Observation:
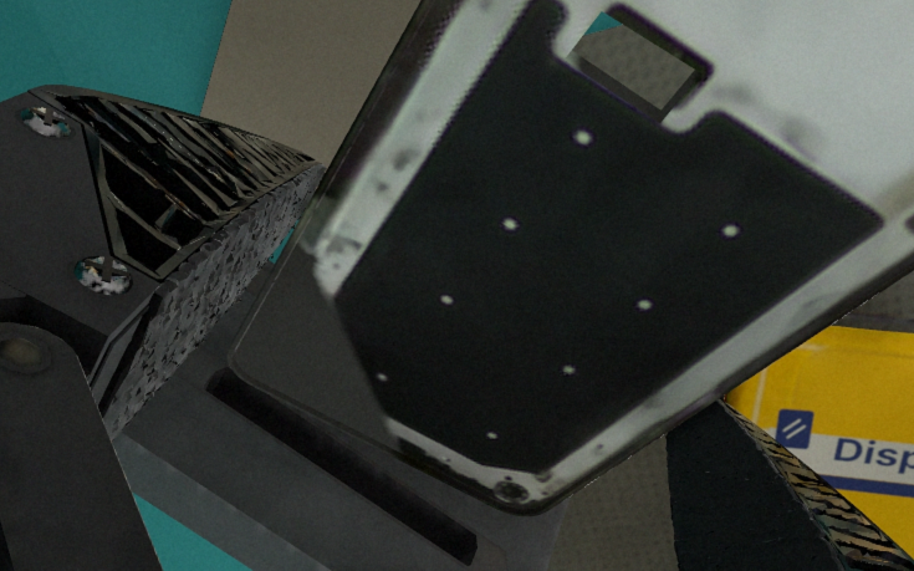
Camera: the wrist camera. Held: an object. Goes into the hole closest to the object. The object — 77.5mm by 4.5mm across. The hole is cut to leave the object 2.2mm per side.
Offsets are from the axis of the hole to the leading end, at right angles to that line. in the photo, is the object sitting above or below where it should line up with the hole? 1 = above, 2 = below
2
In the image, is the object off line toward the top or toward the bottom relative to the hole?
Toward the bottom
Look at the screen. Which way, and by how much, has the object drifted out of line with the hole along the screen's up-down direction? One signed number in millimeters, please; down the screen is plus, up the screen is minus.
+8.5 mm
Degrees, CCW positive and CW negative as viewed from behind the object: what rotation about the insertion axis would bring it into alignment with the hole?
-9°
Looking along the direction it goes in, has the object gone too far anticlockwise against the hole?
Yes
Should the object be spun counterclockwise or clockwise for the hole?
Clockwise
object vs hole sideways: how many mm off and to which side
3.6 mm, left
